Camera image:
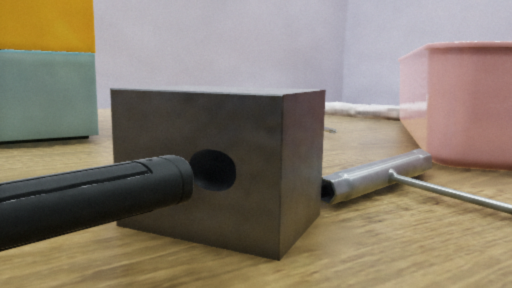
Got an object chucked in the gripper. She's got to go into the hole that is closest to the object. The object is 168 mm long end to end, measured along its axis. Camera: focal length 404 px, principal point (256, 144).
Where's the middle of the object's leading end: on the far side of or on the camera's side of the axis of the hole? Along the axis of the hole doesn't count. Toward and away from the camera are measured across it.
Camera's side
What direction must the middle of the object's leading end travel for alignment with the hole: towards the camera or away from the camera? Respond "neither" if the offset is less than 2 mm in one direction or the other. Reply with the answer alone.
neither
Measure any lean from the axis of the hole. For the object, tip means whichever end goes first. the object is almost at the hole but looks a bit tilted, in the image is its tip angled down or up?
its tip is angled down.
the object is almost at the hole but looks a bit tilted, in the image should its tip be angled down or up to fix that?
its tip should be angled up.
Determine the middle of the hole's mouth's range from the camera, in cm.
14.4 cm
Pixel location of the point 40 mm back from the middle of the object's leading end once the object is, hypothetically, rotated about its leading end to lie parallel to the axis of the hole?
(73, 219)
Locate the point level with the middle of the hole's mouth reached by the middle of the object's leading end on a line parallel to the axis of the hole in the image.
(211, 165)
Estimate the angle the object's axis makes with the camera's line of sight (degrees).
51.1 degrees
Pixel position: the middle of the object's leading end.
(179, 178)
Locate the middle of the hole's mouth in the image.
(211, 170)
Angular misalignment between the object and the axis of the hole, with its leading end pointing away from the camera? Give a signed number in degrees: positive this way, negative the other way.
-12.9
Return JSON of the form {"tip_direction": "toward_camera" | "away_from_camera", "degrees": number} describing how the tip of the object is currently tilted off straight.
{"tip_direction": "toward_camera", "degrees": 12.9}
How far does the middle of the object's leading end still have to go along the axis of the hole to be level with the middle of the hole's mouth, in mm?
20 mm
